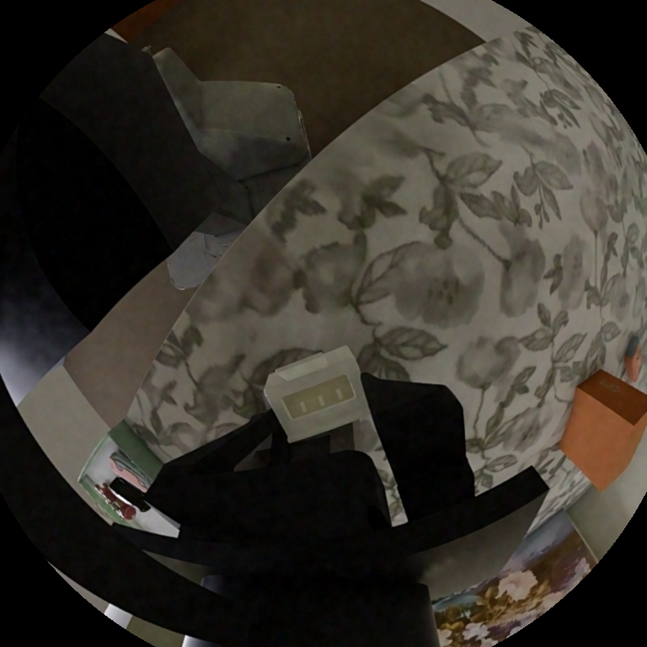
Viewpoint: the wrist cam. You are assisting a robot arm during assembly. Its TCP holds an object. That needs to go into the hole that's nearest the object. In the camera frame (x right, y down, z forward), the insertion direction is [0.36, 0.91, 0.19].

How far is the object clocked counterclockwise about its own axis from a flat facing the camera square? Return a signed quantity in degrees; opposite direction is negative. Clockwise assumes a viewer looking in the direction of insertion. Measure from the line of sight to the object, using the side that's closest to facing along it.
-7
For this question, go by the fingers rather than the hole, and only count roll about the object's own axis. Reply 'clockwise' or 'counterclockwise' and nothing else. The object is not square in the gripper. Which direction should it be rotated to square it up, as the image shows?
clockwise
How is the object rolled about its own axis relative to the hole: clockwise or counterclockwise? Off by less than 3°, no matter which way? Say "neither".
counterclockwise
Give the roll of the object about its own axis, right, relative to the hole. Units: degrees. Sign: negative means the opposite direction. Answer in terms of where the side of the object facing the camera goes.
8
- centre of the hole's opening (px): (287,459)
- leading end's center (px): (329,418)
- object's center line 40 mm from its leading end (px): (302,355)
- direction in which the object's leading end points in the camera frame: [0.35, 0.92, 0.19]
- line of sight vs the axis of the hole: 55°
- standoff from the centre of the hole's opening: 12.6 mm
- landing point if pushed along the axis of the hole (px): (336,434)
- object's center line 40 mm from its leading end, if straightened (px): (301,356)
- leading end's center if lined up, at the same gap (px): (277,443)
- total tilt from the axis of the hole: 1°
